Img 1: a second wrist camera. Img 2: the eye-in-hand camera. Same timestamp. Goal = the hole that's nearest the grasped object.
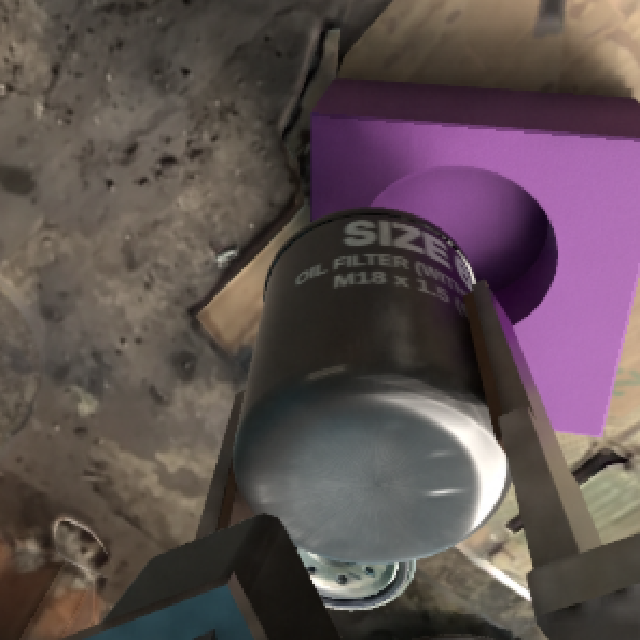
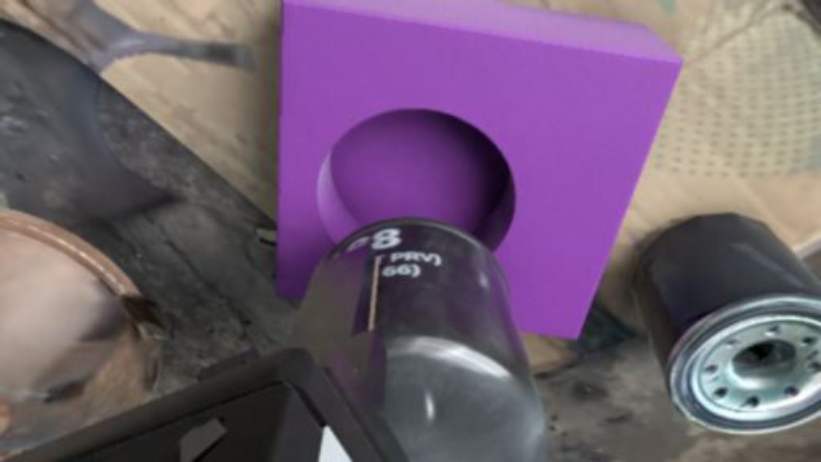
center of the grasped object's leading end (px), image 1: (370, 295)
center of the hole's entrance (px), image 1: (454, 256)
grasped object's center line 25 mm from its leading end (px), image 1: (371, 349)
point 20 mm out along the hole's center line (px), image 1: (453, 289)
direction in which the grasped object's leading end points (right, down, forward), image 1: [0.01, -0.43, 0.90]
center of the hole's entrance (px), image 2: (415, 203)
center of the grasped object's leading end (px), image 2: (409, 306)
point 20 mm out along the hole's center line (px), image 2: (412, 233)
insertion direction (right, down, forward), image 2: [0.06, -0.53, 0.85]
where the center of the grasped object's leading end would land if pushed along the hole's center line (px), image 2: (413, 264)
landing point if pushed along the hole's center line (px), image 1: (379, 256)
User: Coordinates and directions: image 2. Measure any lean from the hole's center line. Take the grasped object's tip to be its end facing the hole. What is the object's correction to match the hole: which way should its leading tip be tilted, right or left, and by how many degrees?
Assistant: Right, 3 degrees
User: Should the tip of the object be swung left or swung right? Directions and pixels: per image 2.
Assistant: It should be swung right.
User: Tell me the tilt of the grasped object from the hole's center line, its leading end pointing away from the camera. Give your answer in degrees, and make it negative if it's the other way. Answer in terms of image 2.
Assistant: +8
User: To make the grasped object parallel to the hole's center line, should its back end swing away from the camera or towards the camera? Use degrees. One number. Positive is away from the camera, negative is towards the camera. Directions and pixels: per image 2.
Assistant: +8
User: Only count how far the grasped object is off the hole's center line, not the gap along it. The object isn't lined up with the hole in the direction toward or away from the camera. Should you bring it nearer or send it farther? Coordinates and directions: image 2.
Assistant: Nearer
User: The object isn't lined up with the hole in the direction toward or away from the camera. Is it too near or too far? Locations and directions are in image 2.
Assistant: Too far
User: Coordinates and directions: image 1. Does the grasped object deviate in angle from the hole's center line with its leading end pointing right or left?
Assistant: left
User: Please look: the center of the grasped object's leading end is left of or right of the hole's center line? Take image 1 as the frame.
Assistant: left
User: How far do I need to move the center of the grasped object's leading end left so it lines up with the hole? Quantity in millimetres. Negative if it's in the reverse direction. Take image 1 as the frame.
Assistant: -26.3
